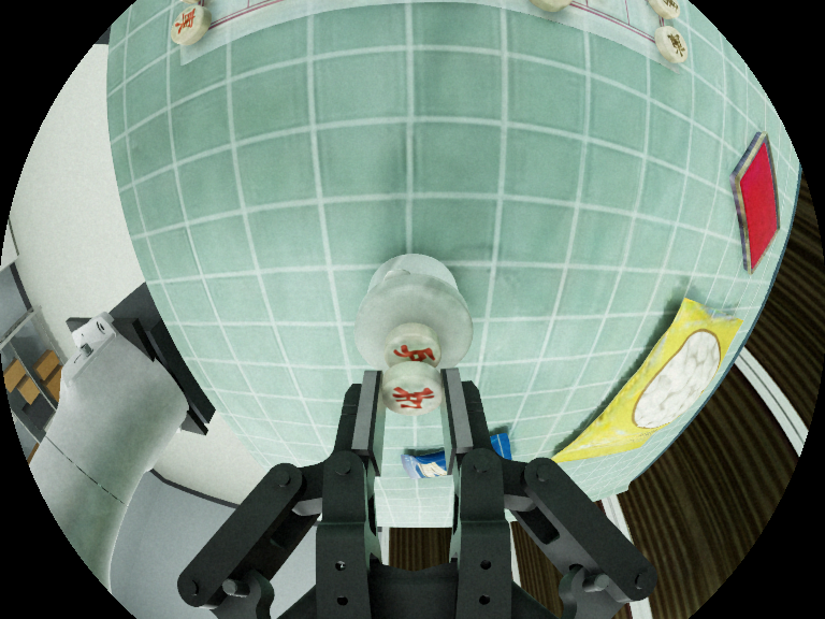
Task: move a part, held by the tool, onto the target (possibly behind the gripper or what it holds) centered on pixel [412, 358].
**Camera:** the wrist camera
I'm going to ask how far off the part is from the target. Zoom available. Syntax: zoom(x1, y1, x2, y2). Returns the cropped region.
zoom(360, 310, 470, 420)
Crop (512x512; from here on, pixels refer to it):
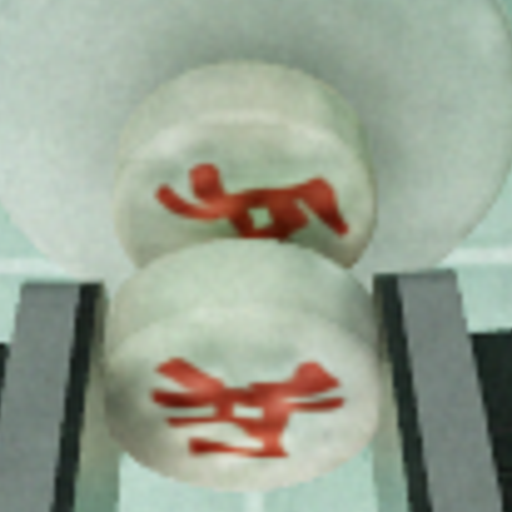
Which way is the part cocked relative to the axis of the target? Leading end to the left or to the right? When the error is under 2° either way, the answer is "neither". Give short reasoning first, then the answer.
Leading end at (241,329)
10 mm back along its center line: (242,416)
If it were straight, that would be at (242,414)
The difference has a component of 0.1 px to the right
At about 11.84 px/mm, that's 0.1 / 11.84 = 0.0 mm
Its back end leans asin(0.0 / 10) = 0° that way
Answer: neither
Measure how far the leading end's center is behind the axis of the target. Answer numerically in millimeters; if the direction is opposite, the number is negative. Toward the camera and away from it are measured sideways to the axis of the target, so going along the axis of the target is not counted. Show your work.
Leading end at (241,329), target at (244,225)
Gap along the axis ≈ 9.0 mm
Pushed straight on, it lands at (240,259)
Its miss has a component of 34.4 px away from the viewer
Scale that way ≈ 7.69 px/mm
Offset = 34.4 / 7.69 = 4.5 mm
Answer: 4.5
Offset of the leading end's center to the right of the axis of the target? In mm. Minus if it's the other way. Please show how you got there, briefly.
Leading end at (241,329), target at (244,225)
Gap along the axis ≈ 9.0 mm
Pushed straight on, it lands at (240,259)
Its miss has a component of 4.5 px to the left
Scale that way ≈ 10.66 px/mm
Offset = 4.5 / 10.66 = 0.4 mm
Answer: -0.4
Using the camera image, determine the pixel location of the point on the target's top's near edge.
(243,120)
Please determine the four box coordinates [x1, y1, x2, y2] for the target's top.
[114, 122, 378, 316]
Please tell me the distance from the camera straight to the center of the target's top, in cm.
12.3 cm
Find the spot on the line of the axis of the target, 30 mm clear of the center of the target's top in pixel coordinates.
(249,487)
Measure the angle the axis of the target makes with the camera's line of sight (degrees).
43
